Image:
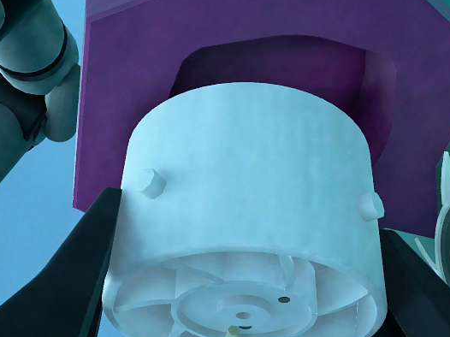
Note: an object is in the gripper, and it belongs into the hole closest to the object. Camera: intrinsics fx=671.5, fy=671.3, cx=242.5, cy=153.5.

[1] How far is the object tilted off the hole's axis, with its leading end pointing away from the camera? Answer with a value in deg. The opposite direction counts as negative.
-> -8

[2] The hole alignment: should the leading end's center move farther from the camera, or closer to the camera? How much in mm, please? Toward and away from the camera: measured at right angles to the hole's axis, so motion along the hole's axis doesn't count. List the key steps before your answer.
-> Leading end at (248, 167), hole at (276, 138)
Gap along the axis ≈ 8.1 mm
Pushed straight in, it lands at (242, 141)
Its miss has a component of 5.7 px closer to the camera
Scale that way ≈ 3.45 px/mm
Offset = 5.7 / 3.45 = 1.7 mm
Answer: Farther, 1.7 mm

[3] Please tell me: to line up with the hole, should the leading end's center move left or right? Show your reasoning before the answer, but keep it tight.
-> Leading end at (248, 167), hole at (276, 138)
Gap along the axis ≈ 8.1 mm
Pushed straight in, it lands at (242, 141)
Its miss has a component of 33.9 px left
Scale that way ≈ 4.6 px/mm
Offset = 33.9 / 4.6 = 7.4 mm
Answer: Right
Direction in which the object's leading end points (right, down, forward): [0.03, -0.78, 0.62]
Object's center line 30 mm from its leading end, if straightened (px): (275, 281)
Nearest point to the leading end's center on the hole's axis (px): (283, 163)
